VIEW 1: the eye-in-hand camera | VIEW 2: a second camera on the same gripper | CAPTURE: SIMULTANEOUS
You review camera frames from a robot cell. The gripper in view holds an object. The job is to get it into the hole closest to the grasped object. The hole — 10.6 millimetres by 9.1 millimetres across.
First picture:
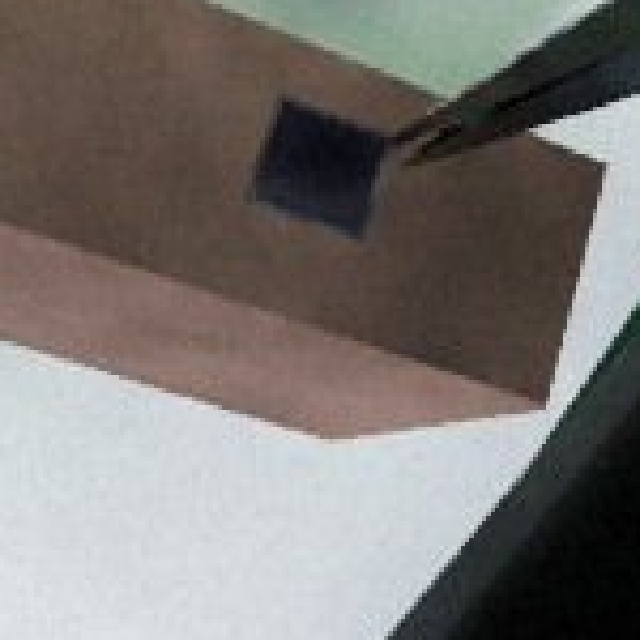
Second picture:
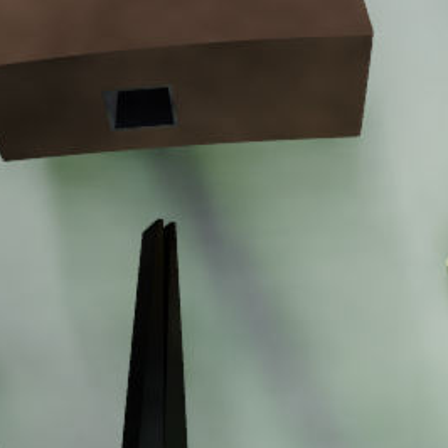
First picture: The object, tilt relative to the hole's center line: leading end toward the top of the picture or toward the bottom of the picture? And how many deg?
down, 4 deg
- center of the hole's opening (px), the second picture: x=140, y=108
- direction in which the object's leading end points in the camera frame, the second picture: [0.02, -0.91, 0.41]
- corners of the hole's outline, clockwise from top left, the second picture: x=104, y=92, x=168, y=87, x=174, y=124, x=114, y=129
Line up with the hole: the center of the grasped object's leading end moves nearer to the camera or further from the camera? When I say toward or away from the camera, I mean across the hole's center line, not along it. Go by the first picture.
further
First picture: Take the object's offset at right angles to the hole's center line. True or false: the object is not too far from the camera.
True
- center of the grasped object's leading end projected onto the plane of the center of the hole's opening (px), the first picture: x=269, y=187
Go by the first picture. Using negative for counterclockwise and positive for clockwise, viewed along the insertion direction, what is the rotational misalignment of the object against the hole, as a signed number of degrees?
+37°
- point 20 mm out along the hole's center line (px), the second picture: x=136, y=202
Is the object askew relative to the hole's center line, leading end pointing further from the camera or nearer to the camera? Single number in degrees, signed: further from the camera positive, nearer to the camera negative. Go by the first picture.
-4
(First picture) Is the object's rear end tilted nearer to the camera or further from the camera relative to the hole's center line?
further
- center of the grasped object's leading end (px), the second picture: x=158, y=227
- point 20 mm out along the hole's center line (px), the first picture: x=429, y=132
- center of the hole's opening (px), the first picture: x=320, y=168
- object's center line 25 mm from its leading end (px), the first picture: x=595, y=57
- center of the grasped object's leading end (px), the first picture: x=418, y=138
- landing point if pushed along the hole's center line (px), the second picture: x=161, y=93
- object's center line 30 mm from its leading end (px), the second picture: x=154, y=435
